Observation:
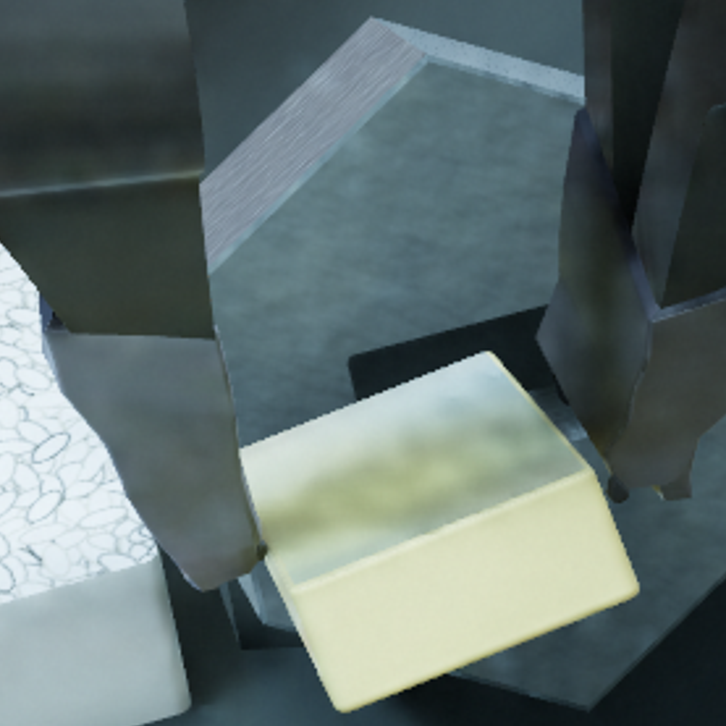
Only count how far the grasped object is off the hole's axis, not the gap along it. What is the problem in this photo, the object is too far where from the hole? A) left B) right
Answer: A

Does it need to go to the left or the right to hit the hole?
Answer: right

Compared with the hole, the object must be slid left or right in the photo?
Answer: Right

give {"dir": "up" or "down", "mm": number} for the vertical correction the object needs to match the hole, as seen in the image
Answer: {"dir": "up", "mm": 5}

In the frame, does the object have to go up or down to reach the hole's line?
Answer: It has to go up in the frame.

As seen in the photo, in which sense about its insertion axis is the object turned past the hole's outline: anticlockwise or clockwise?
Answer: anticlockwise

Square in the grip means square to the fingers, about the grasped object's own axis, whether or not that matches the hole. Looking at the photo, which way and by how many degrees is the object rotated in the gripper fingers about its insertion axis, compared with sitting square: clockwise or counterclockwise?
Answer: counterclockwise, 14°
